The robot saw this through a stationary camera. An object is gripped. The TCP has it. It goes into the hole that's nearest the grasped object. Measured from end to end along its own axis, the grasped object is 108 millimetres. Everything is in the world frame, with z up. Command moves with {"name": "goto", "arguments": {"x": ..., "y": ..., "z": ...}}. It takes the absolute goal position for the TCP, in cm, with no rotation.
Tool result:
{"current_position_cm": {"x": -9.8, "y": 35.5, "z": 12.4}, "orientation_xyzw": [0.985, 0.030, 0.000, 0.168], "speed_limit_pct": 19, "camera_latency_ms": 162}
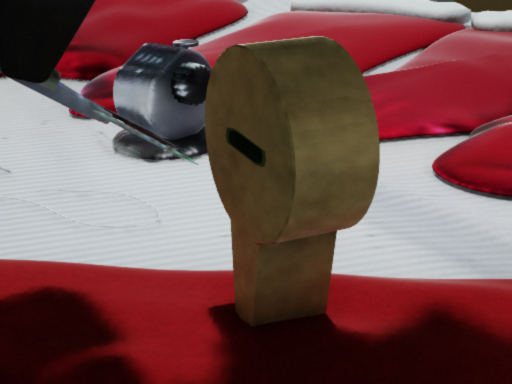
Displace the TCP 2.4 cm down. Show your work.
Now at {"x": -9.8, "y": 35.5, "z": 12.4}
Move by {"x": 0.0, "y": 0.0, "z": -2.4}
x: -9.8 + 0.0 = -9.8
y: 35.5 + 0.0 = 35.5
z: 12.4 - 2.4 = 10.0
Answer: {"name": "goto", "arguments": {"x": -9.8, "y": 35.5, "z": 10.0}}
